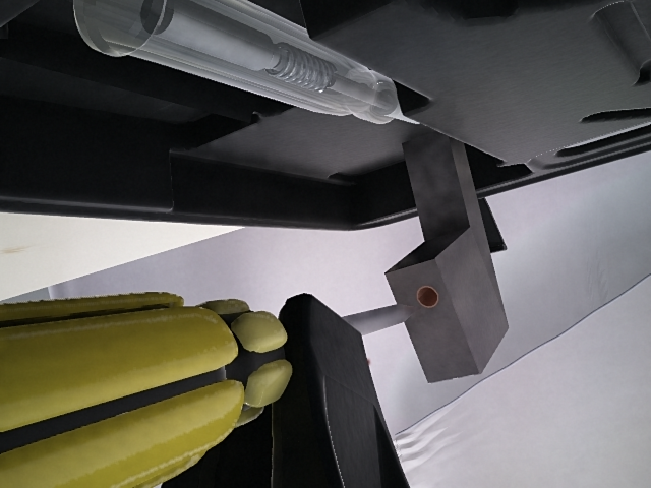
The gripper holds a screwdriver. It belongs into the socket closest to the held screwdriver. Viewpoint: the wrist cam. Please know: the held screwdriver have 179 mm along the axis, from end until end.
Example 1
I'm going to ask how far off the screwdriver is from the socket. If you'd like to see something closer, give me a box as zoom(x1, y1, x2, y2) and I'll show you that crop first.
zoom(350, 260, 480, 390)
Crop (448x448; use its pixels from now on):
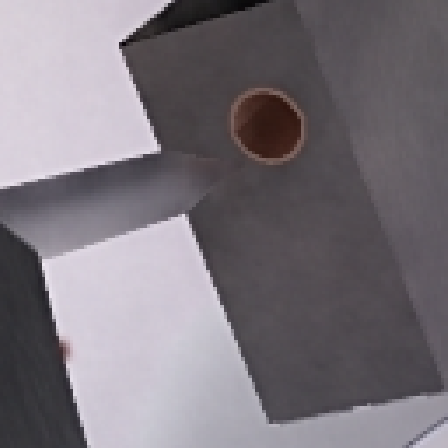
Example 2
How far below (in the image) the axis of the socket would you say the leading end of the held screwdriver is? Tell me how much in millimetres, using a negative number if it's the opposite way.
2.1
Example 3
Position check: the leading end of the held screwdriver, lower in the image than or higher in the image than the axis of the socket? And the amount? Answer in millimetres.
lower, 2.1 mm
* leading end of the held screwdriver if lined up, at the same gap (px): (242, 151)
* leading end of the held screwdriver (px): (212, 171)
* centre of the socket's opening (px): (267, 125)
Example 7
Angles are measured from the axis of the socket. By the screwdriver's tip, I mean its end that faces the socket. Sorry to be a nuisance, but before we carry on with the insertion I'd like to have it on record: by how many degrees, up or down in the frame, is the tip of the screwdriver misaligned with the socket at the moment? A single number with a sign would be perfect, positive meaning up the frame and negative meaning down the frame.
-17°
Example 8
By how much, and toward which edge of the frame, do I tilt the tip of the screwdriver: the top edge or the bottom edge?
17° toward the top edge
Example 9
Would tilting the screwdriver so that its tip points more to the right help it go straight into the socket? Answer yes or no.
yes
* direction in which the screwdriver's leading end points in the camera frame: [0.39, 0.01, 0.92]
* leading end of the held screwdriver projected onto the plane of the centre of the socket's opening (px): (238, 145)
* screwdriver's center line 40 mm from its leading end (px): (41, 219)
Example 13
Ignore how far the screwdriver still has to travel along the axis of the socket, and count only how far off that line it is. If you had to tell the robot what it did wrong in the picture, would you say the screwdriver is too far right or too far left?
I'd say it's too far left.
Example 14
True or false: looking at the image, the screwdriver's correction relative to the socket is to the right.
True
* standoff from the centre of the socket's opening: 6.1 mm
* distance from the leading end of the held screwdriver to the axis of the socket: 3.2 mm
